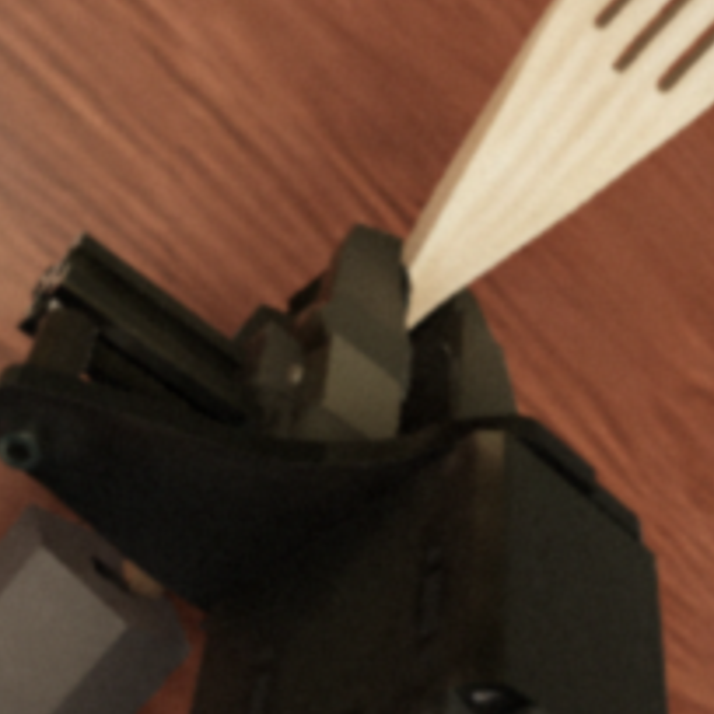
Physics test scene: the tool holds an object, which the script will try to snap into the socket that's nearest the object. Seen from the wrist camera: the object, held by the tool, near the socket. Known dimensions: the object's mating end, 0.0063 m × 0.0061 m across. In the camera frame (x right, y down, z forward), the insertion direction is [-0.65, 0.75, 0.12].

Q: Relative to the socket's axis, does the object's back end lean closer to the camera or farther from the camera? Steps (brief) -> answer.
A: If it were straight, the object would be seen about 76° from end-on
It's seen about 60° from end-on
Its back end leans 76 - 60 = 16° closer to the camera, so its leading end points farther from the camera
Answer: closer
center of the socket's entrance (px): (111, 575)
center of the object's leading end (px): (138, 582)
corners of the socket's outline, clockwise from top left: (89, 553), (125, 578), (132, 598), (95, 572)
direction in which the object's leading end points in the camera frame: [-0.63, 0.67, 0.40]
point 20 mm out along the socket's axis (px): (190, 483)
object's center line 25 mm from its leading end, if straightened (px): (236, 469)
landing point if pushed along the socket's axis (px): (134, 587)
